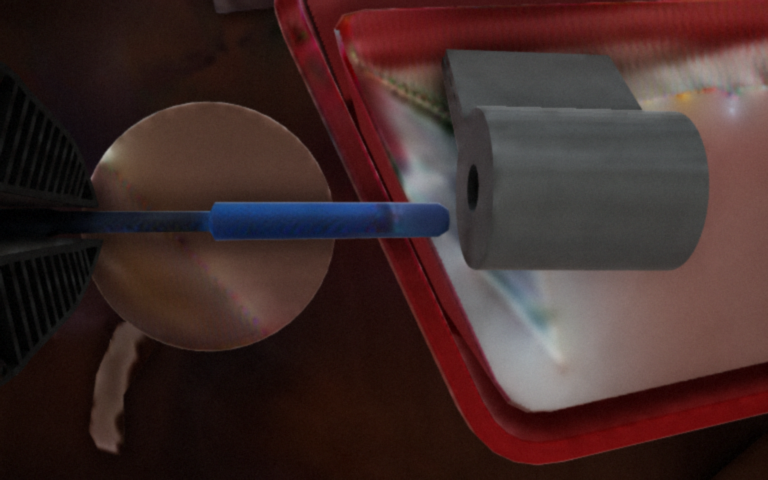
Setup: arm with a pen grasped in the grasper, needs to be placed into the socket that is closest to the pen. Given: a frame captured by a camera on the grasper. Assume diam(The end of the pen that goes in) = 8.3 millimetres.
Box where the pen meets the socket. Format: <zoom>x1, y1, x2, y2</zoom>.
<zoom>290, 110, 530, 350</zoom>
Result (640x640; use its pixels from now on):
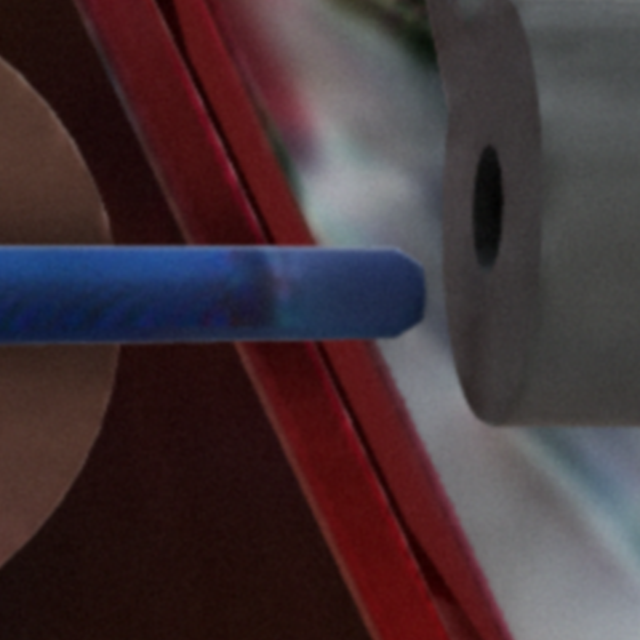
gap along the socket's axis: 4 mm
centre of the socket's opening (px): (487,209)
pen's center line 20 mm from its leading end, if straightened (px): (192,290)
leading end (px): (421,292)
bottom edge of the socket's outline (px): (486,274)
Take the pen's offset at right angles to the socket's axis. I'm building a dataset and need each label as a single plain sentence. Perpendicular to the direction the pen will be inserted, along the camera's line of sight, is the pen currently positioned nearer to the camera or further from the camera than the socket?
It is positioned further from the camera.
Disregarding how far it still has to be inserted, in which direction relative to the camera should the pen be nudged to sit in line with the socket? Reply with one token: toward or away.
toward
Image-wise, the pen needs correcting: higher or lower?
Higher
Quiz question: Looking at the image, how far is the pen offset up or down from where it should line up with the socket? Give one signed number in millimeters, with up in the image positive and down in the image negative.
-7 mm
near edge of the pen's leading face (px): (426,293)
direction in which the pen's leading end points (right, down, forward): [1.00, -0.01, 0.04]
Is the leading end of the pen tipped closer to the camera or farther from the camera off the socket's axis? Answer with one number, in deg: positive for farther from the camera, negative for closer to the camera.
-5
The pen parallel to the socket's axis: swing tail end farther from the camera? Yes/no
no
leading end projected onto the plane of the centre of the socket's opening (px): (471,293)
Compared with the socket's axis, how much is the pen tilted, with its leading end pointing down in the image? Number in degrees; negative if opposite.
-1
